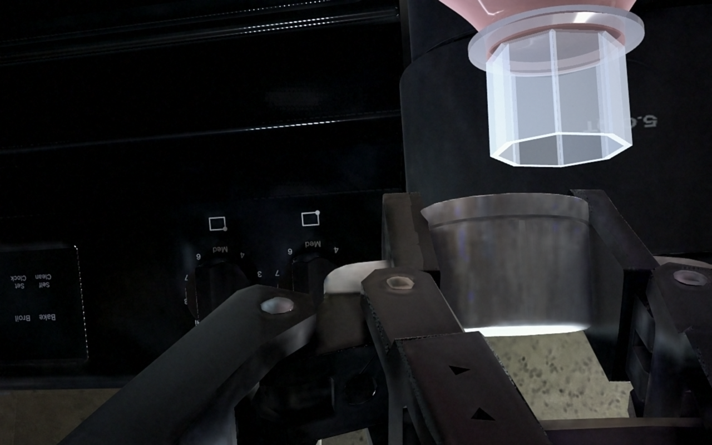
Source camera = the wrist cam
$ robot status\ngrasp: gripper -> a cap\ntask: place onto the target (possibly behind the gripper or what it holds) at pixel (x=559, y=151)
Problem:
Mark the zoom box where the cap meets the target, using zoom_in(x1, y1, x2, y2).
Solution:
zoom_in(320, 30, 710, 420)
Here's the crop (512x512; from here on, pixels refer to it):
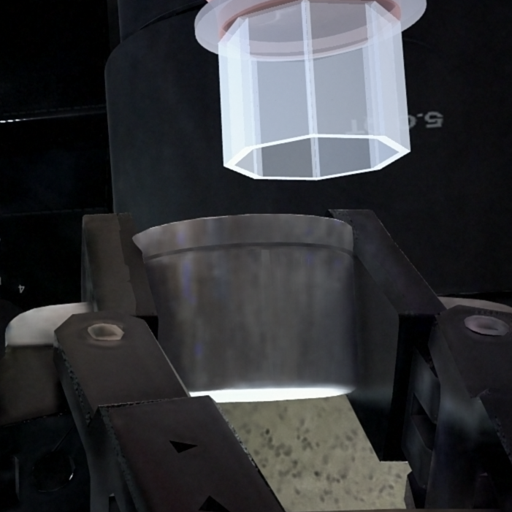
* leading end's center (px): (238, 234)
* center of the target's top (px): (314, 159)
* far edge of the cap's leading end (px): (243, 255)
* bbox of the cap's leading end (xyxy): [129, 208, 351, 256]
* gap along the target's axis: 11.0 mm
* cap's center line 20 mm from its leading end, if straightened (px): (246, 372)
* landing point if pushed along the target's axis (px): (234, 161)
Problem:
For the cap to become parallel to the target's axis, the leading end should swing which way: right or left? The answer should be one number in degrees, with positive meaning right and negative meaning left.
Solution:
1
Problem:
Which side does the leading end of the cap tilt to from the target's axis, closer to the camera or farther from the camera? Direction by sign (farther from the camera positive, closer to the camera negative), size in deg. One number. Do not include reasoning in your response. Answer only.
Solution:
0
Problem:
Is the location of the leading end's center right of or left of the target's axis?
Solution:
left
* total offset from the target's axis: 11.8 mm
